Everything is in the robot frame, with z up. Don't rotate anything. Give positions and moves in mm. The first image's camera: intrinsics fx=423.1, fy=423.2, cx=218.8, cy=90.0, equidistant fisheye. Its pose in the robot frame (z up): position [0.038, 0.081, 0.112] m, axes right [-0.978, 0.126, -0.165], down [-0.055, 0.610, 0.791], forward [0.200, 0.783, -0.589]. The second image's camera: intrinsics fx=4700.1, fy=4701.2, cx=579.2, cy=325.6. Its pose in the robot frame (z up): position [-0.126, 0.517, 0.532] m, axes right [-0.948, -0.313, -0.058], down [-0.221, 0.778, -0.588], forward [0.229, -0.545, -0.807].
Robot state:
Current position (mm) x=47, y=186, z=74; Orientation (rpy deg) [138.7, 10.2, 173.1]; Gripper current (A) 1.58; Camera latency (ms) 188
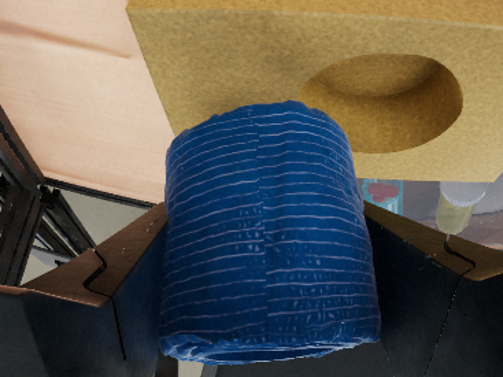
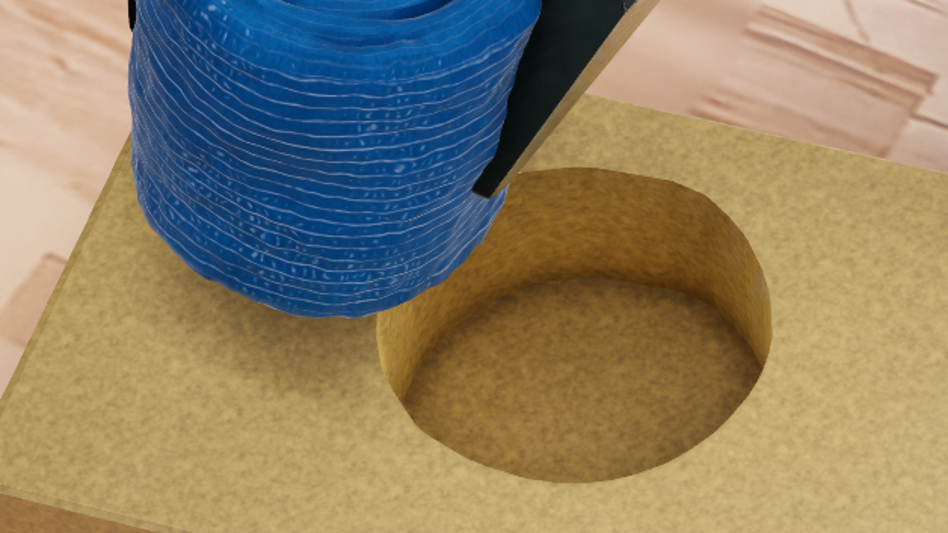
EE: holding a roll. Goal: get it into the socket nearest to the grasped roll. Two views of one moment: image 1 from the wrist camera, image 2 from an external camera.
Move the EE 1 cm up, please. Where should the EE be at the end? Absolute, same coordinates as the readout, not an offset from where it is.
x=47, y=186, z=84
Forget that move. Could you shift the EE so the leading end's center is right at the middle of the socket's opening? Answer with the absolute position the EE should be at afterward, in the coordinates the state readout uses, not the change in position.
x=12, y=188, z=57
